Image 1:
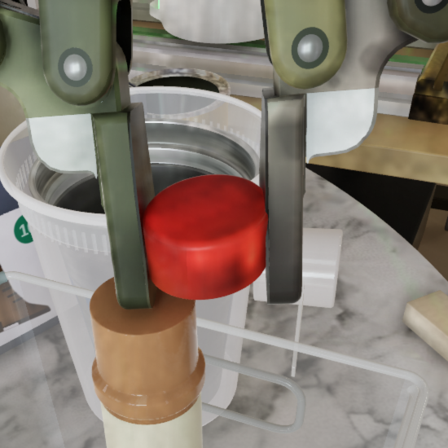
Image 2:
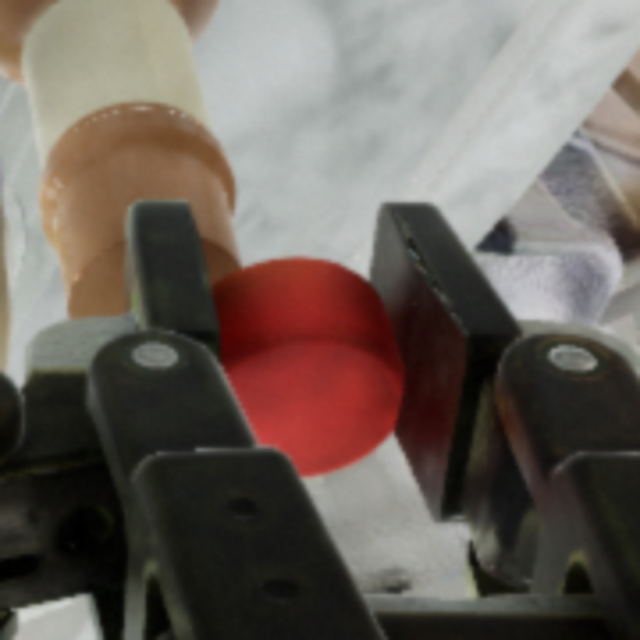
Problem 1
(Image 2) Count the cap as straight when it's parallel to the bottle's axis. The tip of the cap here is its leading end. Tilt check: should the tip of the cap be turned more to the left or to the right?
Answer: left
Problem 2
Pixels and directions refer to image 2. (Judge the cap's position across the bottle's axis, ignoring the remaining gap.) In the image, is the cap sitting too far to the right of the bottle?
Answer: Yes
